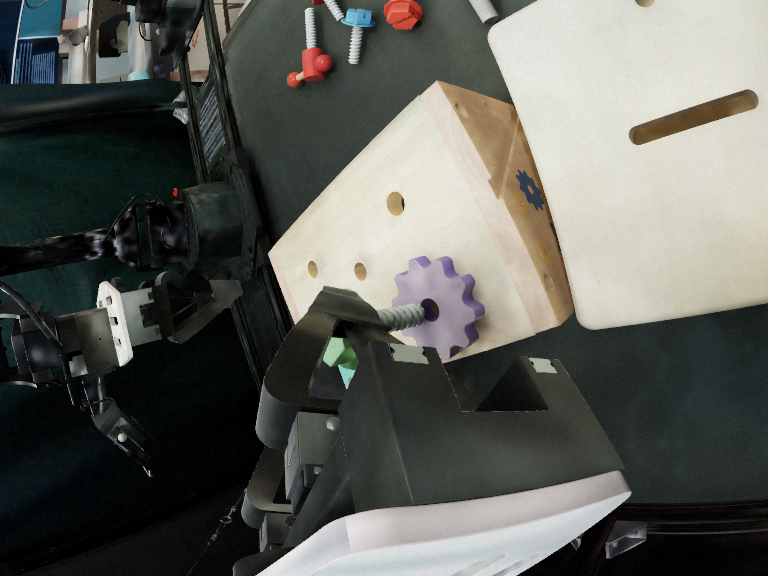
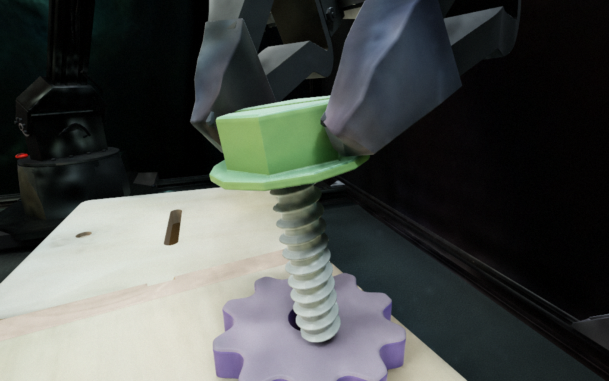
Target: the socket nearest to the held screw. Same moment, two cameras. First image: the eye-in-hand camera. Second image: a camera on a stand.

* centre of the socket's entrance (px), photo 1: [429, 310]
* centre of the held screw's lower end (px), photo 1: [417, 314]
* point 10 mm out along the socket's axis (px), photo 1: [416, 315]
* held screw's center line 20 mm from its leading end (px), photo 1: [389, 320]
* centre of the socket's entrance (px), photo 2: [309, 316]
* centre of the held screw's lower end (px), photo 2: [320, 329]
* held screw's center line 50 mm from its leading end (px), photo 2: [288, 145]
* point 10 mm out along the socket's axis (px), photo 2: [308, 286]
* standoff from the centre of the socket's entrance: 1.3 mm
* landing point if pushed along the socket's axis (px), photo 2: [320, 333]
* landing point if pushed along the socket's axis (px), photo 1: [419, 313]
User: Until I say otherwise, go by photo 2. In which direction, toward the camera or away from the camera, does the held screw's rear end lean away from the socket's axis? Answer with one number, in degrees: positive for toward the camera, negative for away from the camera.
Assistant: 1.0
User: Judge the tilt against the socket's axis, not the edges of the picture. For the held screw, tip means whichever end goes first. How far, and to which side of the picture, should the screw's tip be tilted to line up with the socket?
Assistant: 7.8° to the left
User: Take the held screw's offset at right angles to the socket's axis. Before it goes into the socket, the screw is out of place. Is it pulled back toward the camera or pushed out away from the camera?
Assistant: Pulled back
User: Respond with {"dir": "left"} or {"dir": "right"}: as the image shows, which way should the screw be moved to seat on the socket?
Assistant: {"dir": "left"}
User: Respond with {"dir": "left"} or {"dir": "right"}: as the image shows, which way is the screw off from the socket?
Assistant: {"dir": "right"}
